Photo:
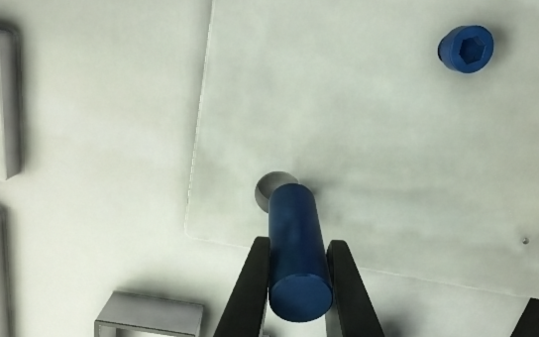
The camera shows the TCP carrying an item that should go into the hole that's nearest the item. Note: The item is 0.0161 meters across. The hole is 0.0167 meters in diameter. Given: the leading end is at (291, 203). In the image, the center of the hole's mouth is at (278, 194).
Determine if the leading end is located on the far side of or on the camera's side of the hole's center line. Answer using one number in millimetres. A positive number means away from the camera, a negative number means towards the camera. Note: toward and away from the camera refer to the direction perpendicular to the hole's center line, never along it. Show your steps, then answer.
Leading end at (291, 203), hole at (278, 194)
Gap along the axis ≈ 5.8 mm
Pushed straight in, it lands at (291, 197)
Its miss has a component of 3.7 px away from the camera
Scale that way ≈ 2.63 px/mm
Offset = 3.7 / 2.63 = 1.4 mm
=> 1.4
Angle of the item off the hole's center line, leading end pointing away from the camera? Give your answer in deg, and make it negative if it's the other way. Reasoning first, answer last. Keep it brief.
If it were straight, the item would be seen about 22° from end-on
It's seen about 29° from end-on
Its tail end leans 29 - 22 = 7° away from the camera, so its leading end points towards the camera
=> -7
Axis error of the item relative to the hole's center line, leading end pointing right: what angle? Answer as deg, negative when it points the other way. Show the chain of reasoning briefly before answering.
Leading end at (291, 203)
30 mm back along its center line: (296, 254)
If it were straight, that would be at (294, 243)
The difference has a component of 2.1 px right
At about 3.54 px/mm, that's 2.1 / 3.54 = 0.6 mm
Its tail end leans asin(0.6 / 30) = 1° that way, so its leading end points left
=> -1
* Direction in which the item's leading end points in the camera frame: [-0.05, -0.52, 0.85]
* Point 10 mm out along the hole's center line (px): (278, 204)
